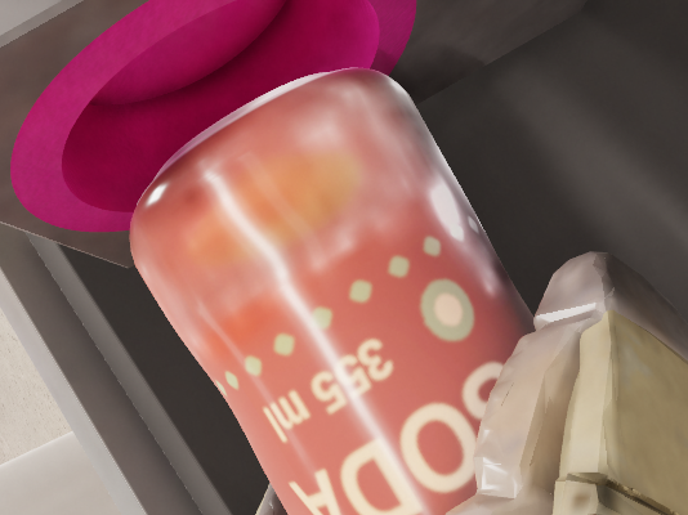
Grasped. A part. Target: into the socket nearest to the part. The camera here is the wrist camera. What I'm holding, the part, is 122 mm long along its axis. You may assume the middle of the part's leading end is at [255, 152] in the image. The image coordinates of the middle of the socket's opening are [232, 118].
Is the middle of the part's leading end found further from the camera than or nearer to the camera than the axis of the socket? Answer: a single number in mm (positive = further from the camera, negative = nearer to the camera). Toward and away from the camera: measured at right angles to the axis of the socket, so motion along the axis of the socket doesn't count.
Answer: +10.6
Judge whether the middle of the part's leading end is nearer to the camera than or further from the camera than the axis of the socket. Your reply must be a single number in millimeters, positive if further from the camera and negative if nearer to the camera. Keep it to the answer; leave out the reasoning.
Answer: +10.6
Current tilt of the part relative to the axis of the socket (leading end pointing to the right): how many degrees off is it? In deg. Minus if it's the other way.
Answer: -1
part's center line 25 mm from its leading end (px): [315, 251]
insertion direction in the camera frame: [-0.49, -0.87, 0.09]
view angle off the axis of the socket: 65°
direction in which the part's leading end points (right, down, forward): [-0.52, -0.85, 0.08]
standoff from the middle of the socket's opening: 4.1 mm
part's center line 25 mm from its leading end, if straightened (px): [312, 252]
